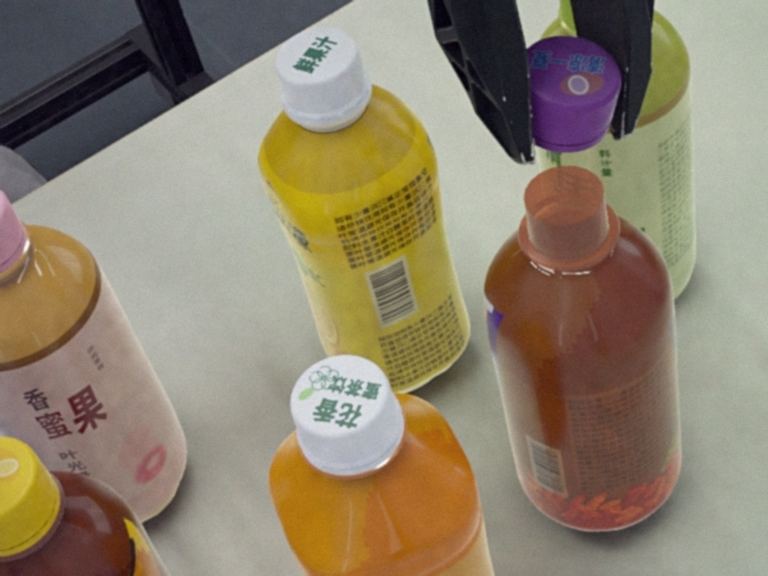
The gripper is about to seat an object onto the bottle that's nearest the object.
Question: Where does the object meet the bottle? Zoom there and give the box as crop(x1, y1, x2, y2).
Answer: crop(420, 30, 650, 260)
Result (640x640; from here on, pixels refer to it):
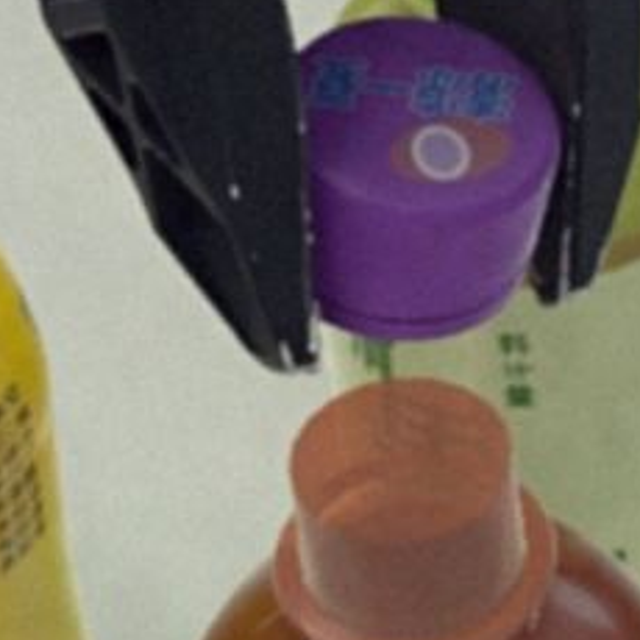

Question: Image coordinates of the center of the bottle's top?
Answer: (400, 458)

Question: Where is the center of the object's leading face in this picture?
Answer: (385, 237)

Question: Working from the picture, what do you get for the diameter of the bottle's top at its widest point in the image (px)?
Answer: 226 px

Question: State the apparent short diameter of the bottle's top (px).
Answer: 162 px

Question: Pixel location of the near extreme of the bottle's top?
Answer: (410, 541)

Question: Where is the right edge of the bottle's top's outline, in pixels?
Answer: (513, 443)

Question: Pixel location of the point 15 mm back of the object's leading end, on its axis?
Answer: (412, 133)

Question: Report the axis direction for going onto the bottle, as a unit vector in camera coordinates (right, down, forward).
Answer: [0.18, 0.63, 0.76]

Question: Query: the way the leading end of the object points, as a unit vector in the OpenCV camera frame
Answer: [-0.09, 0.59, 0.80]

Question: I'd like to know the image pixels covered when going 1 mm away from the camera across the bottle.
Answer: 6.8

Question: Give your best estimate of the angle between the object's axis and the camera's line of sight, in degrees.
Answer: 45 deg

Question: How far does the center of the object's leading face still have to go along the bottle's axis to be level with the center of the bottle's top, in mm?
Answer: 29.6 mm

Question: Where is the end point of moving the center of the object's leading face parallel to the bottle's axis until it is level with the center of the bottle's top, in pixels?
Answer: (408, 435)

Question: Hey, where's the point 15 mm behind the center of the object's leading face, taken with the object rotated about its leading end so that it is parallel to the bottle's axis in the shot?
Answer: (372, 129)

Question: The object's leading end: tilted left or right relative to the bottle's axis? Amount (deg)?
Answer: Left, 15 deg

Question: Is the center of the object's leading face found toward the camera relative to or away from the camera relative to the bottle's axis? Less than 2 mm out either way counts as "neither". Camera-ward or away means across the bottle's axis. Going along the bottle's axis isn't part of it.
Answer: Away

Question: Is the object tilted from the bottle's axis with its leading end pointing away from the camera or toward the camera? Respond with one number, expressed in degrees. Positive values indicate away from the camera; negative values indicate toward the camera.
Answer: +3
